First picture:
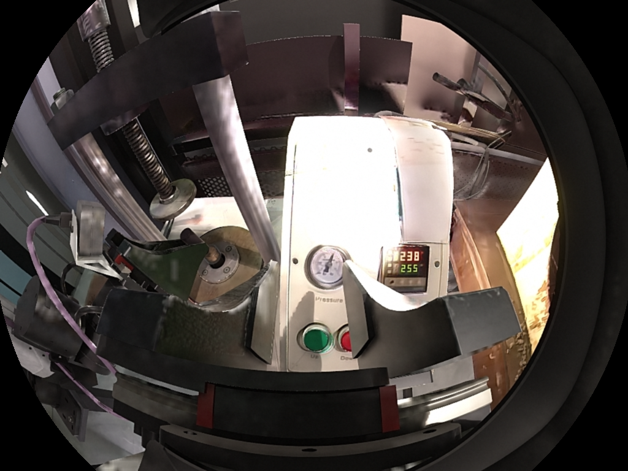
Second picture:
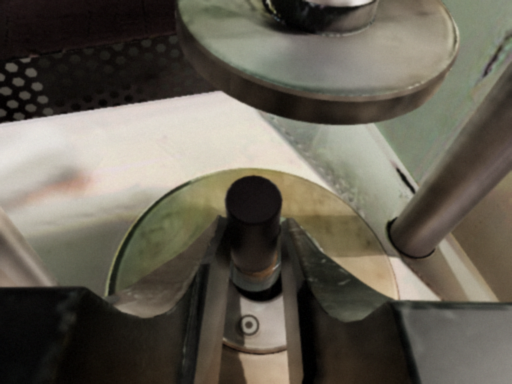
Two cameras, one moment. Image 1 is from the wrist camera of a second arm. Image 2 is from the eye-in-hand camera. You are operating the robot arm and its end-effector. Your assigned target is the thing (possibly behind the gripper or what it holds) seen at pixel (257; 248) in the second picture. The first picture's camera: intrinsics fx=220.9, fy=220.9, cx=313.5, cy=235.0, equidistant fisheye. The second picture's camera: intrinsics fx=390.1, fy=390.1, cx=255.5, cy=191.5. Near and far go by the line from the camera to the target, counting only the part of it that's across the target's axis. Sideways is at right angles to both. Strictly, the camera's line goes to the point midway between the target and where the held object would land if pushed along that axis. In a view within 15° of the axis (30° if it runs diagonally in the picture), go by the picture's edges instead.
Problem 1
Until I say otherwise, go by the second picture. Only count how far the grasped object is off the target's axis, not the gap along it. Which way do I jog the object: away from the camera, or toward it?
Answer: away
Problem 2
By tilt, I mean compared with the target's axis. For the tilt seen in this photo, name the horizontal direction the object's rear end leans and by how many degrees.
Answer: Left, 4°
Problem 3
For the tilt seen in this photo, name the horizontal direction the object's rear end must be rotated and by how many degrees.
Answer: Right, 4°
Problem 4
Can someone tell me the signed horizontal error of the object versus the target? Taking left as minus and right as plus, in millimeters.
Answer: -1.1 mm
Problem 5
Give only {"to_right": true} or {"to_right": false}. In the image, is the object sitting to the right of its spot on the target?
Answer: {"to_right": false}
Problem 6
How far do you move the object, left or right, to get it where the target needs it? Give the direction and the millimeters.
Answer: 1.1 mm right
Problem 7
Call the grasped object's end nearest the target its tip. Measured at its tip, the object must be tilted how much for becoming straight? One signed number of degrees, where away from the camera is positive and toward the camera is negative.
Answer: -7°
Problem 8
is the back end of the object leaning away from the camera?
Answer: no
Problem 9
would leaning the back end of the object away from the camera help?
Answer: yes
